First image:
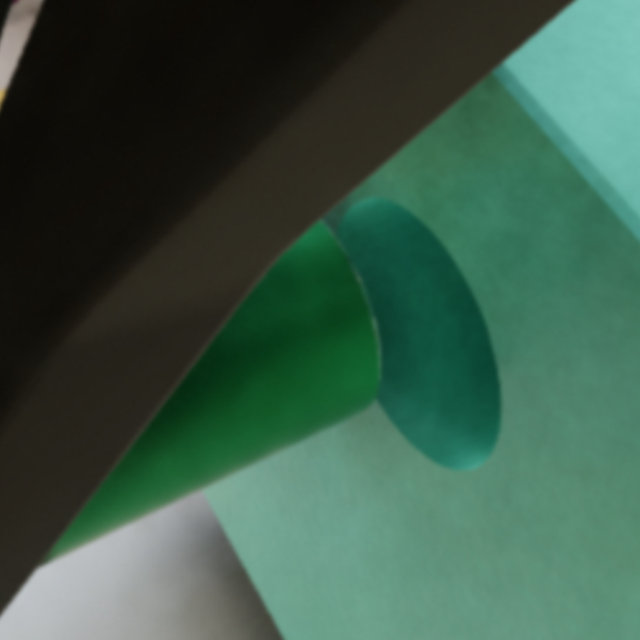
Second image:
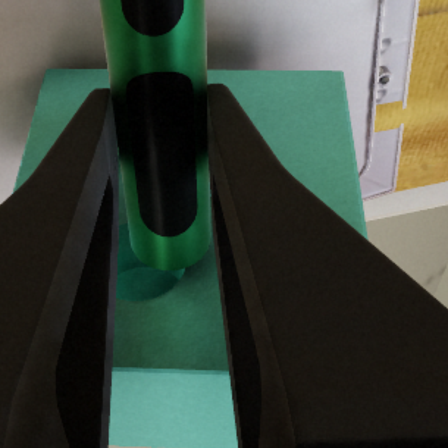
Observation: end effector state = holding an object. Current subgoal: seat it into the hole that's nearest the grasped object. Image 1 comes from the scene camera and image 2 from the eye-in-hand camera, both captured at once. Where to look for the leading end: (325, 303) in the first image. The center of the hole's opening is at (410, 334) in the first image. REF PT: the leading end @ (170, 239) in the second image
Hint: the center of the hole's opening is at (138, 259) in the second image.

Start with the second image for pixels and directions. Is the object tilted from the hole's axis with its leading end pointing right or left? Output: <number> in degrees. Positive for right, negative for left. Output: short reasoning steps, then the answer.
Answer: Leading end at (170, 239)
50 mm back along its center line: (155, 41)
If it were straight, that would be at (157, 42)
The difference has a component of 1.4 px left
At about 6.37 px/mm, that's 1.4 / 6.37 = 0.2 mm
Its rear end leans asin(0.2 / 50) = 0° that way
Answer: 0

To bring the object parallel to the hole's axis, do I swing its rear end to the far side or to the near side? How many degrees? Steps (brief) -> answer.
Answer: If it were straight, the object would be seen about 38° from end-on
It's seen about 38° from end-on
Its rear end leans 38 - 38 = 0°
Answer: 0 deg

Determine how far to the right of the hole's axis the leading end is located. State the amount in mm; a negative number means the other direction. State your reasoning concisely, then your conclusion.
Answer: Leading end at (170, 239), hole at (138, 259)
Gap along the axis ≈ 2.4 mm
Pushed straight in, it lands at (171, 247)
Its miss has a component of 33.9 px right
Scale that way ≈ 5.0 px/mm
Offset = 33.9 / 5.0 = 6.8 mm
Answer: 6.8

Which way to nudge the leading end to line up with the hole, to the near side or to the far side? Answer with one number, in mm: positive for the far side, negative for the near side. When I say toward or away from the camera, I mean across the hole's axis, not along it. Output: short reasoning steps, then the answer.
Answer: The second image: leading end at (170, 239), hole at (138, 259)
The first image: leading end at (325, 303), hole at (410, 334)
Let g be the gap along the axis, d the offset away from the second image's camera, and s the offset to the right in the second image
s ≈ 6.8 mm
In the second image it looks 3.0 mm out along the axis: 0.6 g + 0.8 d - 0.03 s = 3.0
In the first image it looks 4.7 mm out along the axis: 0.89 g + 0.38 d + 0.25 s = 4.7
Solving: g = 2.4 mm, d = 2.2 mm
Answer: -2.2
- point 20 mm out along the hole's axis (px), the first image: (132, 457)
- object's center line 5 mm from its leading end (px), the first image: (263, 329)
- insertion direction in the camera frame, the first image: [0.81, -0.29, 0.51]
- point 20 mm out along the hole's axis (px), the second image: (130, 193)
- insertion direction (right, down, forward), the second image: [0.04, 0.73, 0.68]
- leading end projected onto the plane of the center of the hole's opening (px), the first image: (353, 292)

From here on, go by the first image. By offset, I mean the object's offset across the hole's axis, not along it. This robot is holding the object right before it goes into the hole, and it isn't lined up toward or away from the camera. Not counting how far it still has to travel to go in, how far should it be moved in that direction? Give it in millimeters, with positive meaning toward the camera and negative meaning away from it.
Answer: +5.7 mm

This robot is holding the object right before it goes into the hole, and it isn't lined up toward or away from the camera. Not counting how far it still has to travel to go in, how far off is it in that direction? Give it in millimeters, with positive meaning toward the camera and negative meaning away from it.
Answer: -5.7 mm
